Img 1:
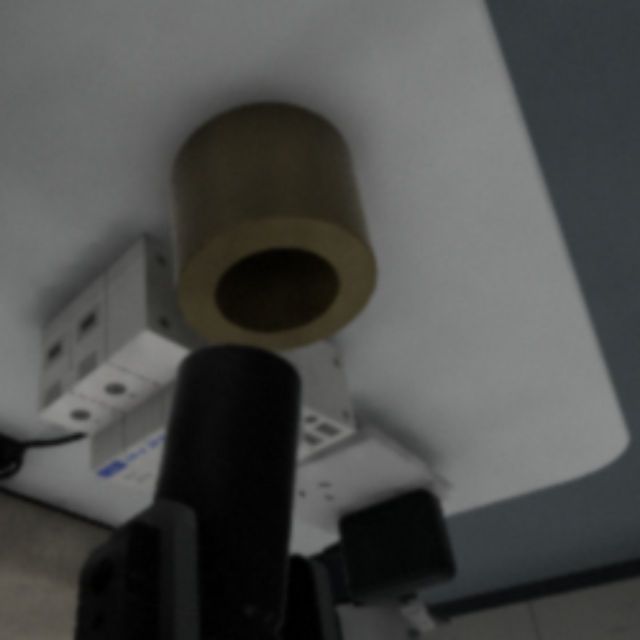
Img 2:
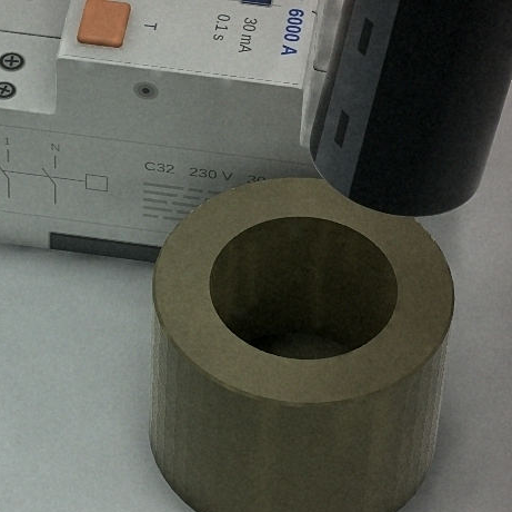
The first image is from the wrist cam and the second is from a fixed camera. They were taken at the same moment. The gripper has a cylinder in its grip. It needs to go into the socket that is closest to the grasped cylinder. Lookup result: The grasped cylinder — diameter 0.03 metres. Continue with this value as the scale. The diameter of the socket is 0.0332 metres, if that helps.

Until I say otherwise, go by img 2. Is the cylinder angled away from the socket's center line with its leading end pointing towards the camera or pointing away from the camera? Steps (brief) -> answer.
If it were straight, the cylinder would be seen about 43° from end-on
It's seen about 53° from end-on
Its tail end leans 53 - 43 = 10° away from the camera, so its leading end points towards the camera
So: Towards

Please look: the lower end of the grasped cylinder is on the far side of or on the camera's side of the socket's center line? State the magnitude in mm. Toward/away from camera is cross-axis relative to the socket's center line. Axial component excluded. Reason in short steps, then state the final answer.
Img 2: leading end at [394, 163], socket at [303, 286]
Img 1: leading end at [240, 378], socket at [277, 293]
Let g be the gap along the axis, d the offset away from img 2's camera, and s the offset to the right in img 2
s ≈ 13.6 mm
In img 2 it looks 22.2 mm out along the axis: 0.66 g + 0.76 d - 0.01 s = 22.2
In img 1 it looks -11.3 mm across the axis (right is positive): -0.77 d - 0.64 s = -11.3
Solving: g = 30.0 mm, d = 3.4 mm
So: Far side, 3.4 mm

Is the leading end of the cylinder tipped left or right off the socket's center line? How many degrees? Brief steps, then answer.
Leading end at [394, 163]
30 mm back along its center line: [432, 22]
If it were straight, that would be at [408, 37]
The difference has a component of 23.3 px right
At about 6.14 px/mm, that's 23.3 / 6.14 = 3.8 mm
Its tail end leans asin(3.8 / 30) = 7° that way, so its leading end points left
So: Left, 7 degrees

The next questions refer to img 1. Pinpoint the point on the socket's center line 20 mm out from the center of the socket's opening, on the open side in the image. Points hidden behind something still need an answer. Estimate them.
[285, 355]

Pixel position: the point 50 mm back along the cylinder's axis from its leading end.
[212, 586]

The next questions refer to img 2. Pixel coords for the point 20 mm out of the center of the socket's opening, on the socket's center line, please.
[309, 210]

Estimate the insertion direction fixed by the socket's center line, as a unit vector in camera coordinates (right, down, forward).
[0.00, 0.66, 0.75]

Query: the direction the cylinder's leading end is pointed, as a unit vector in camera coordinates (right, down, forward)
[-0.15, 0.75, 0.65]

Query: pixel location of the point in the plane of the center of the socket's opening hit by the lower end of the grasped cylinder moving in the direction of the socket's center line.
[381, 279]

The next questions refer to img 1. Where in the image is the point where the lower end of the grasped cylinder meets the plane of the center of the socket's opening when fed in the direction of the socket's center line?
[230, 279]

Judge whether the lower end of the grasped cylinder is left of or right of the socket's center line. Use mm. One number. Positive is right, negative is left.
-11.7

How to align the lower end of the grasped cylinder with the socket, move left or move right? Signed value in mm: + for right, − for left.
+11.7
